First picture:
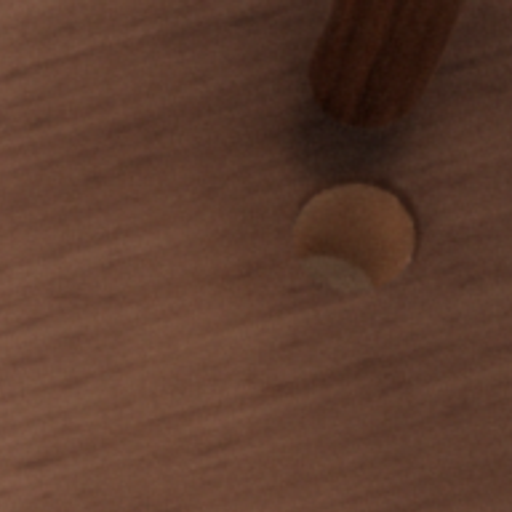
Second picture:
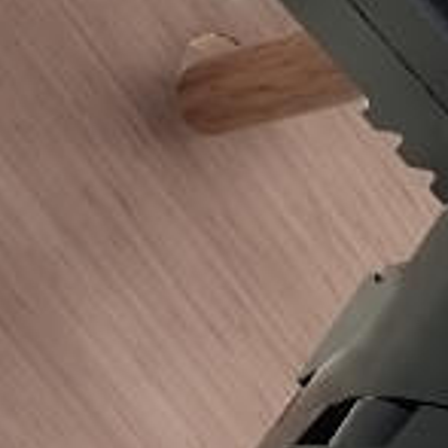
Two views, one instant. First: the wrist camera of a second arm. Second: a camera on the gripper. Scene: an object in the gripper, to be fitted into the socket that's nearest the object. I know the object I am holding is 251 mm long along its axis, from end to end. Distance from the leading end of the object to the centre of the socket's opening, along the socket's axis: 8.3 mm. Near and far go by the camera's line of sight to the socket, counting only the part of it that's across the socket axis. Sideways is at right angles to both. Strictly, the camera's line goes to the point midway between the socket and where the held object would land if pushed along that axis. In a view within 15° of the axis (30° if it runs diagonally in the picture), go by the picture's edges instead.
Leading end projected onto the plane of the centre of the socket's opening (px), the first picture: (334, 155)

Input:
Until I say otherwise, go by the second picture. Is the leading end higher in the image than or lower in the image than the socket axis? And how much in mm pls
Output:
3.5 mm lower

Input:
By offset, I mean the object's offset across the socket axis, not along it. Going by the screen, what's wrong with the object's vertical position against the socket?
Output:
It's low
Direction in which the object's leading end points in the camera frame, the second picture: [-0.60, 0.15, 0.79]
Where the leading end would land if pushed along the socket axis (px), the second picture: (181, 106)
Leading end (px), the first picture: (366, 78)
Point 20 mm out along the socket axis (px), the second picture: (287, 50)
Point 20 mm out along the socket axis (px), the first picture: (446, 39)
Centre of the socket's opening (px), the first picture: (356, 231)
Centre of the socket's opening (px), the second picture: (217, 72)
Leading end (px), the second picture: (208, 98)

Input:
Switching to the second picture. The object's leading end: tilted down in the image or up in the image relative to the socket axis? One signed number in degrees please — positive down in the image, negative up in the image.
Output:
-0.3

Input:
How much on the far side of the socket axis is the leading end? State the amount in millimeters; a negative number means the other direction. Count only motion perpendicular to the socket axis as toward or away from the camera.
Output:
-8.2

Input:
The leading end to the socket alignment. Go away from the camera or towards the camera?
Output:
Away
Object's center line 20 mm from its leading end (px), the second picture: (279, 79)
